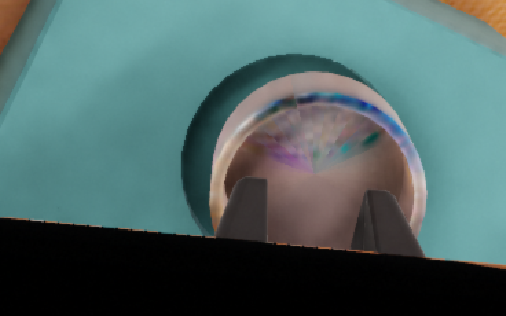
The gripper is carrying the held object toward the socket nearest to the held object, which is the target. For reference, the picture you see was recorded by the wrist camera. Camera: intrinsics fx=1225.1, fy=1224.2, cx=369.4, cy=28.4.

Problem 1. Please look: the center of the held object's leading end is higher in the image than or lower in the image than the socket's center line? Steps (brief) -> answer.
Leading end at (313, 170), socket at (294, 166)
Gap along the axis ≈ 11.6 mm
Pushed straight in, it lands at (304, 159)
Its miss has a component of 6.9 px up in the image
Scale that way ≈ 7.01 px/mm
Offset = 6.9 / 7.01 = 1.0 mm
Final answer: higher
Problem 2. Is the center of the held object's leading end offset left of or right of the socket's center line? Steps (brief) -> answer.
Leading end at (313, 170), socket at (294, 166)
Gap along the axis ≈ 11.6 mm
Pushed straight in, it lands at (304, 159)
Its miss has a component of 9.3 px right
Scale that way ≈ 7.0 px/mm
Offset = 9.3 / 7.0 = 1.3 mm
Final answer: right
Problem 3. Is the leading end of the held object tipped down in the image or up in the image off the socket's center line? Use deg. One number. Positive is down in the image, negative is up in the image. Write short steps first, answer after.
Leading end at (313, 170)
10 mm back along its center line: (317, 192)
If it were straight, that would be at (322, 180)
The difference has a component of 11.8 px down in the image
At about 7.98 px/mm, that's 11.8 / 7.98 = 1.5 mm
Its tail end leans asin(1.5 / 10) = 9° that way, so its leading end points up in the image
Final answer: -9
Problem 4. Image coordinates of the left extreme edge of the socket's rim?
(180, 168)
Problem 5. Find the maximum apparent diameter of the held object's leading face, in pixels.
202
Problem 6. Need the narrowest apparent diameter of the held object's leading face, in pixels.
192
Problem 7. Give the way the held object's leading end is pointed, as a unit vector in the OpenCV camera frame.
[-0.10, -0.17, 0.98]
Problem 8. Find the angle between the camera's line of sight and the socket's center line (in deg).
10
